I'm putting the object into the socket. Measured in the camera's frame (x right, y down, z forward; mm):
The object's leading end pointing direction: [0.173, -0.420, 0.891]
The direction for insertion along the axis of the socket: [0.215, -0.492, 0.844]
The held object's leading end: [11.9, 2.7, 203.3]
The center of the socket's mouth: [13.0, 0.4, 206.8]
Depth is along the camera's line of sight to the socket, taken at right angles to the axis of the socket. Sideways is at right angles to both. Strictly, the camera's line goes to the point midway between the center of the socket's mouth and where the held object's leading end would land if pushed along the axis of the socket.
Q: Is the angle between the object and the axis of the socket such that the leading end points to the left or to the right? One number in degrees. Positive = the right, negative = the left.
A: -1
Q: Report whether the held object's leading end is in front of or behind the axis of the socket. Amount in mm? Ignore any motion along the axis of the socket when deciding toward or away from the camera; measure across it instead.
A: 0.2 mm behind
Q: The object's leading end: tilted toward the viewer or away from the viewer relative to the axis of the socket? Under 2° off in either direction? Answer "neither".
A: away
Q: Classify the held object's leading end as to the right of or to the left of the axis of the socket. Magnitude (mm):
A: 0.1 mm left
